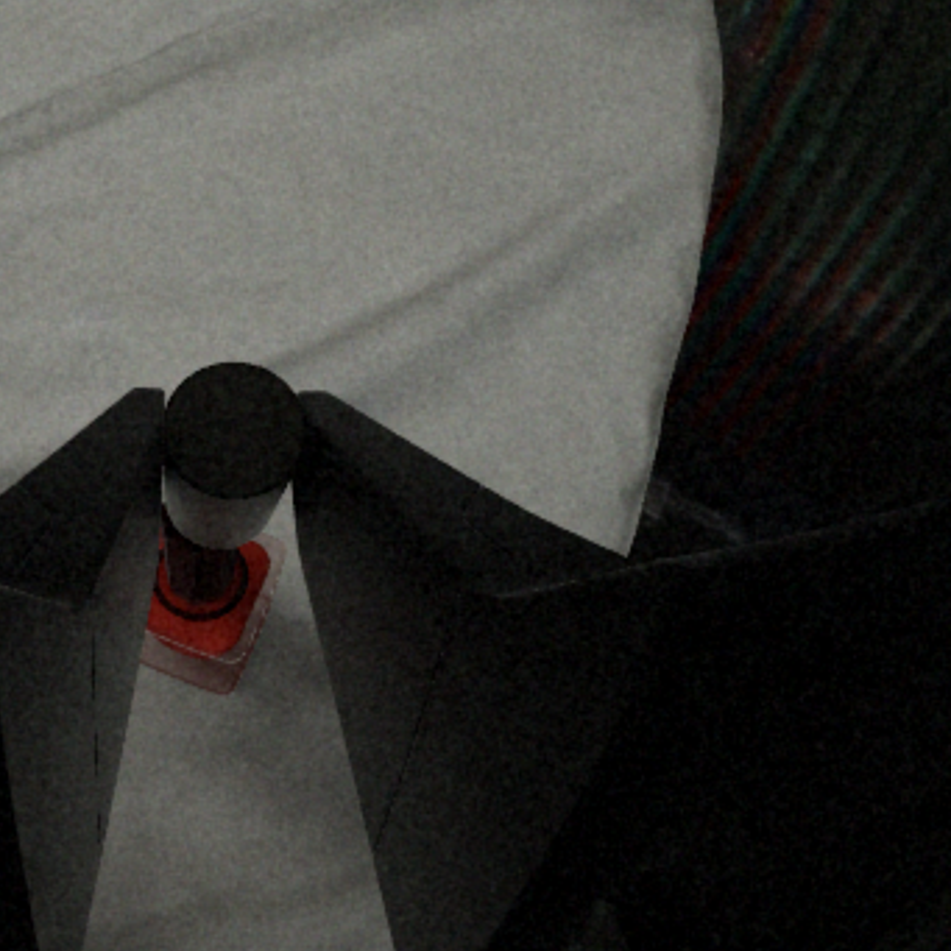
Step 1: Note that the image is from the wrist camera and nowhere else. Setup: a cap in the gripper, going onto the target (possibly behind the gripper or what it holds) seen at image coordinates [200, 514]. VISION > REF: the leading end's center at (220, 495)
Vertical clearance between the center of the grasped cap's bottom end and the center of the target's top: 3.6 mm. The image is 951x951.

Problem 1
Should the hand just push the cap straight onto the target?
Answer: Not yet. Tilt the cap's back end 10° to the far side, pivoting on its leading end. Move the cap 3.0 mm left and 1.9 mm to the near side. Then guide it straight on.
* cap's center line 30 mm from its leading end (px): (232, 438)
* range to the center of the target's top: 13.3 cm
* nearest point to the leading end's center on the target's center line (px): (200, 506)
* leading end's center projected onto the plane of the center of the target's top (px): (219, 504)
